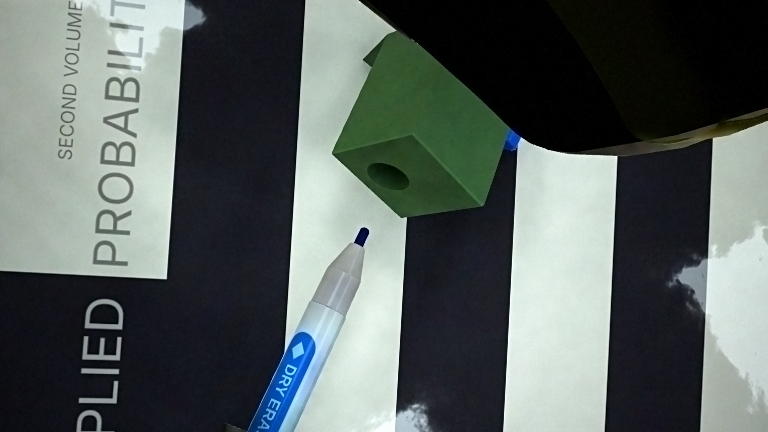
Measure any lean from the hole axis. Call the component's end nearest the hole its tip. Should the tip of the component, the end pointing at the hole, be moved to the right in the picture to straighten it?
No
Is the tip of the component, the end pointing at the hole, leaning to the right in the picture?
Yes
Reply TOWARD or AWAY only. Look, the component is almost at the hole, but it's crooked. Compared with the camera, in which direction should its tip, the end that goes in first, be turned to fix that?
AWAY
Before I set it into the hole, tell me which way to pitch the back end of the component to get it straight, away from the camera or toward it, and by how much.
Toward the camera by 11°
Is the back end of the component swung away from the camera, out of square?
Yes
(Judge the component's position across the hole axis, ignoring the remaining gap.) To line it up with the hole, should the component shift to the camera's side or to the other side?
the camera's side
